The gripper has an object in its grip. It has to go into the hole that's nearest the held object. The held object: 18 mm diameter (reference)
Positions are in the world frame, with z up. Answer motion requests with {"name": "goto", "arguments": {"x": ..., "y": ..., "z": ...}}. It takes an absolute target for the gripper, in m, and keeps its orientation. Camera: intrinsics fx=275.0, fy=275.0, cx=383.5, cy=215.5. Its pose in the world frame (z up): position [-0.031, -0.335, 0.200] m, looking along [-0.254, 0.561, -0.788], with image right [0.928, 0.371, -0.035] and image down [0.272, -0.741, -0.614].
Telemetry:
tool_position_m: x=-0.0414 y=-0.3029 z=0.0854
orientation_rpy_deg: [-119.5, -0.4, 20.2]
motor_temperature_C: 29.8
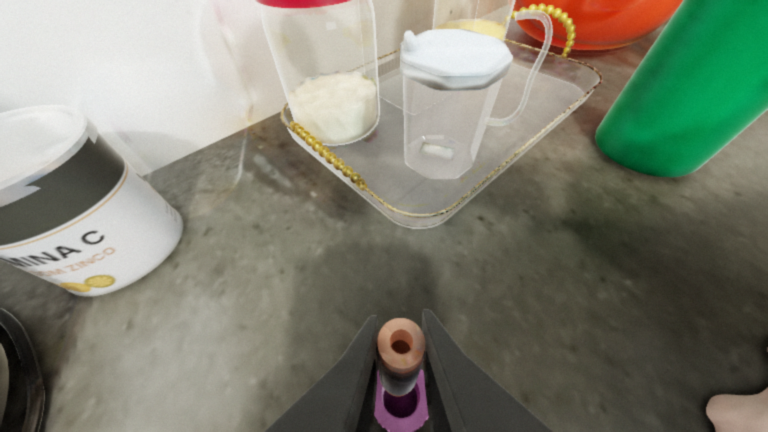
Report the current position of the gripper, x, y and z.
x=-0.0414 y=-0.3029 z=0.0854
